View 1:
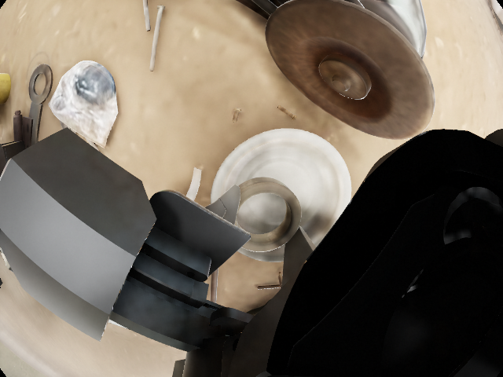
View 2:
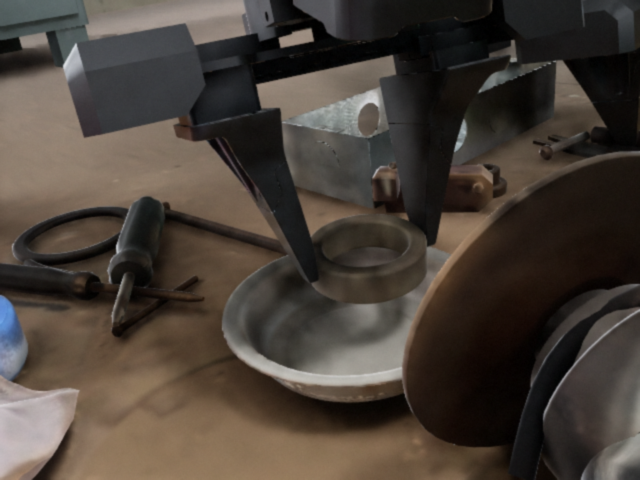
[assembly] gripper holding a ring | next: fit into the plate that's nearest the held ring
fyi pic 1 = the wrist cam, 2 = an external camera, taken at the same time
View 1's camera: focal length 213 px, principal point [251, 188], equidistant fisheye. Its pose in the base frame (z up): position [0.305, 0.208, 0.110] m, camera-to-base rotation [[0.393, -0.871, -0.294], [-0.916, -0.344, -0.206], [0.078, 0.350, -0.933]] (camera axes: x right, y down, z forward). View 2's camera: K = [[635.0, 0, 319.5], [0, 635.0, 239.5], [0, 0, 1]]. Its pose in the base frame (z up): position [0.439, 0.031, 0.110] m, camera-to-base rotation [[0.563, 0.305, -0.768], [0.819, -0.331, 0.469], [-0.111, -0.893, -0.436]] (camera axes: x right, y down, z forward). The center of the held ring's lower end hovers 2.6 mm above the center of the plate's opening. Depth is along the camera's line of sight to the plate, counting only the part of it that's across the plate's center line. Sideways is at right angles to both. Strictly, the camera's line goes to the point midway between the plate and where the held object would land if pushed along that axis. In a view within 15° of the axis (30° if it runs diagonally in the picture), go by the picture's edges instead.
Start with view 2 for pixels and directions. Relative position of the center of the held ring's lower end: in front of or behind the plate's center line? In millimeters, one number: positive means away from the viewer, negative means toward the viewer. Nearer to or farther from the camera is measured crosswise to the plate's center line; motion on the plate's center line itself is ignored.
16.9
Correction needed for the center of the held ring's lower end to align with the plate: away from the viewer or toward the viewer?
Toward
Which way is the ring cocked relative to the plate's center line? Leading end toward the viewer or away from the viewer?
Away
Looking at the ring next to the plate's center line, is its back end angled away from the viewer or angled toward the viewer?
Toward
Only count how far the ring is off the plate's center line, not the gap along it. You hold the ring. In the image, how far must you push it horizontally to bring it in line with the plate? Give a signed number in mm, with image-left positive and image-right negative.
+6.7 mm
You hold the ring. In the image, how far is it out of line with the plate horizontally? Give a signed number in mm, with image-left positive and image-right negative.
-6.7 mm
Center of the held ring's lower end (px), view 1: [260, 211]
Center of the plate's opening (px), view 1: [285, 204]
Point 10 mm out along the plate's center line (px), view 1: [289, 211]
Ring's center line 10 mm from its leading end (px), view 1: [263, 217]
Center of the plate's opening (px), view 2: [353, 298]
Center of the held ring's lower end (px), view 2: [367, 270]
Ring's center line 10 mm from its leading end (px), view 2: [365, 249]
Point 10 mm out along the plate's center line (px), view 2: [351, 276]
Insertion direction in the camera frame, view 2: [0.11, 0.89, 0.44]
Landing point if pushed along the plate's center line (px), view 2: [368, 275]
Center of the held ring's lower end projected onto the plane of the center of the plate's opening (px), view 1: [260, 209]
